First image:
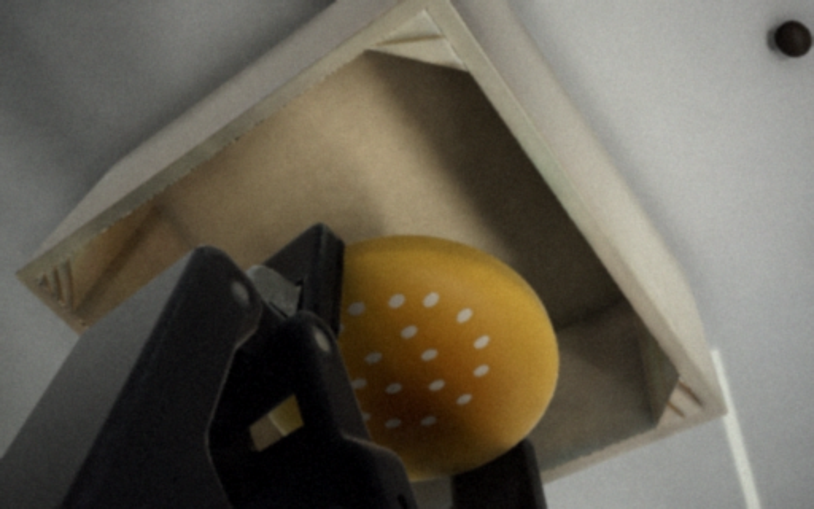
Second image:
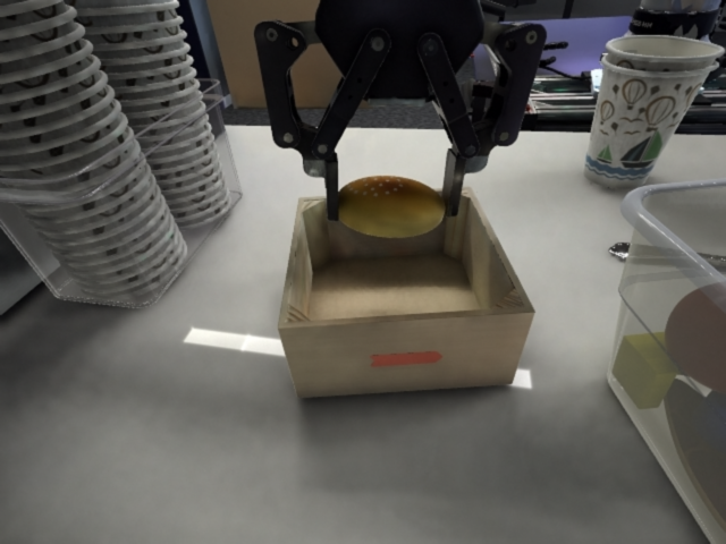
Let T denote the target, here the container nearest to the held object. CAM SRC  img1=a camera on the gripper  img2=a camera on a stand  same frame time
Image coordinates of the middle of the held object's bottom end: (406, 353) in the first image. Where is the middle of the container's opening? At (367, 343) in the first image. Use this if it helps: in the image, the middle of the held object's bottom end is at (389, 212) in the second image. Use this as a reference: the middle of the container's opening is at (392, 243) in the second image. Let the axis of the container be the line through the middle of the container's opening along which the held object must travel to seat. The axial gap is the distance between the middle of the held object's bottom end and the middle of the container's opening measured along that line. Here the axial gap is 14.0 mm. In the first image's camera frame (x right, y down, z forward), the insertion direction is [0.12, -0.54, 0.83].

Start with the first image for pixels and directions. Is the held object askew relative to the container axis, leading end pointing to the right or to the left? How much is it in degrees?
Left, 7°

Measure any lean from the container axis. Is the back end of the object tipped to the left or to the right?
right

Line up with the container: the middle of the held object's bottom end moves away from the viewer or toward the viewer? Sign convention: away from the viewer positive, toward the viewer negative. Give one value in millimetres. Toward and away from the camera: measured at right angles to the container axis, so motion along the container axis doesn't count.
12

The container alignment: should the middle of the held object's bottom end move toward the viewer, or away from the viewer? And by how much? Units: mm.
Away, 12 mm
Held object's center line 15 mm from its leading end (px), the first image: (406, 398)
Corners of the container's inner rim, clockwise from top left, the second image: (303, 200), (466, 189), (524, 307), (285, 322)
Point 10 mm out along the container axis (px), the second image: (392, 230)
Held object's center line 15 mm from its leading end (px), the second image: (390, 190)
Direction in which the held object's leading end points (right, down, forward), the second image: [-0.03, 0.82, 0.58]
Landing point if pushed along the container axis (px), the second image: (389, 230)
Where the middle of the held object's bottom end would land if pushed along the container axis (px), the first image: (413, 317)

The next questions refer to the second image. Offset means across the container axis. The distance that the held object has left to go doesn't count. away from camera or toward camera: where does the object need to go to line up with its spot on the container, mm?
toward camera, 15 mm

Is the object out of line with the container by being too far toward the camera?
No
